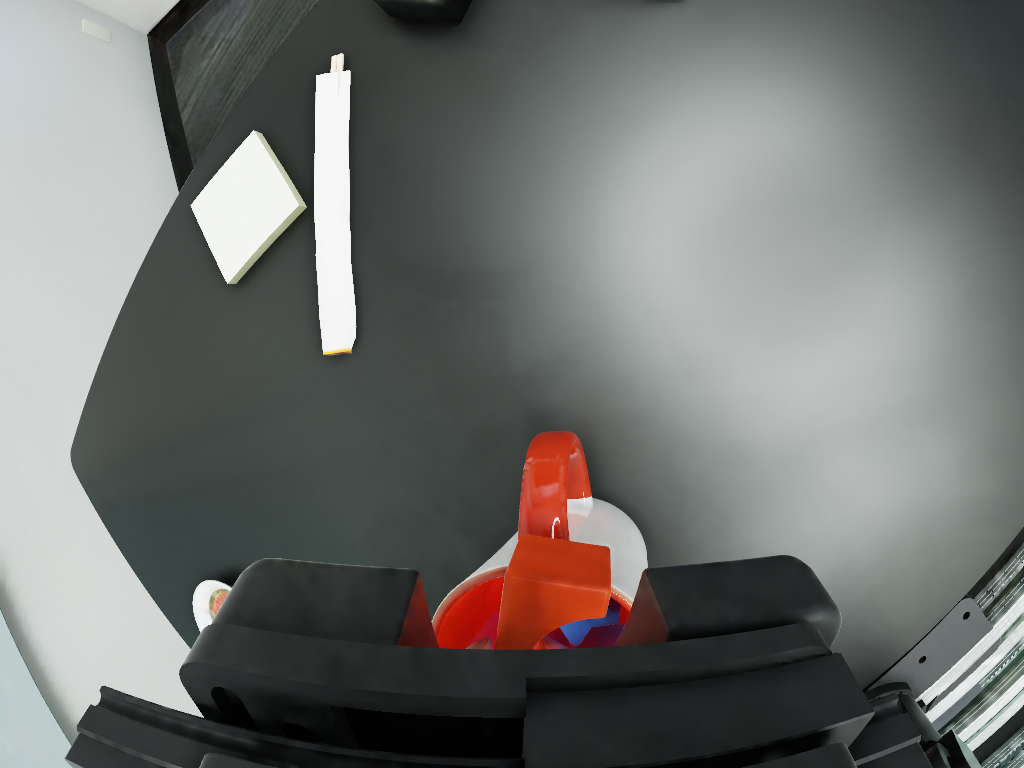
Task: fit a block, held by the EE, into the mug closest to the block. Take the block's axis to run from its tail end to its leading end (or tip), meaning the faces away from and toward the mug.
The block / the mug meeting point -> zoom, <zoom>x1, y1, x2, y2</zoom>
<zoom>300, 238, 830, 768</zoom>
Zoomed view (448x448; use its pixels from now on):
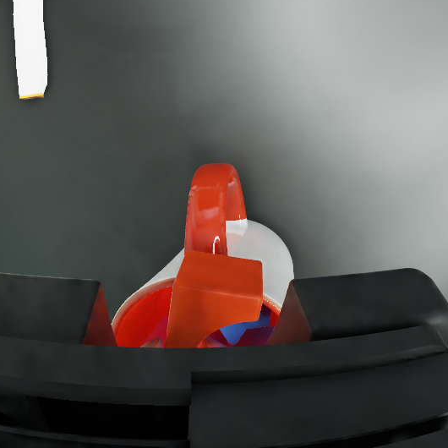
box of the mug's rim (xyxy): [114, 283, 301, 432]
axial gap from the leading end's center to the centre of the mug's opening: 2.0 mm
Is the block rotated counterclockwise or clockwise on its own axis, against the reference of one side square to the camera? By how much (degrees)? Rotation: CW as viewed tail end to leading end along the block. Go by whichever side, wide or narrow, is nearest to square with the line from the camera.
0°
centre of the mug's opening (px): [204, 367]
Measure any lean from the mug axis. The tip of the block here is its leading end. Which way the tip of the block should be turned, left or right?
It should be turned to the right.
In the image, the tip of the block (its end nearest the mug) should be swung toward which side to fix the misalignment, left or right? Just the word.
right
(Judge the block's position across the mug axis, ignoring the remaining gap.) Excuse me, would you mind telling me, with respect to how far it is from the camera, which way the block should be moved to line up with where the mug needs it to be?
Farther from the camera
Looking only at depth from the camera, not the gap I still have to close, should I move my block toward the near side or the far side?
Toward the far side.
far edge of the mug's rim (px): [180, 427]
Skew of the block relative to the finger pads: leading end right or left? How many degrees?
right, 10°
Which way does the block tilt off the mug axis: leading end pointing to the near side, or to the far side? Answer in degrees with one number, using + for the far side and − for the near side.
0
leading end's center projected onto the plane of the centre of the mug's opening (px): [214, 317]
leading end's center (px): [213, 319]
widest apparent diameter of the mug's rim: 190 px
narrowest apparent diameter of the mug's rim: 146 px
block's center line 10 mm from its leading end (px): [210, 333]
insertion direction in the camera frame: [0.25, -0.08, 0.96]
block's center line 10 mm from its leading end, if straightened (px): [208, 332]
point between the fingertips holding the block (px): [180, 346]
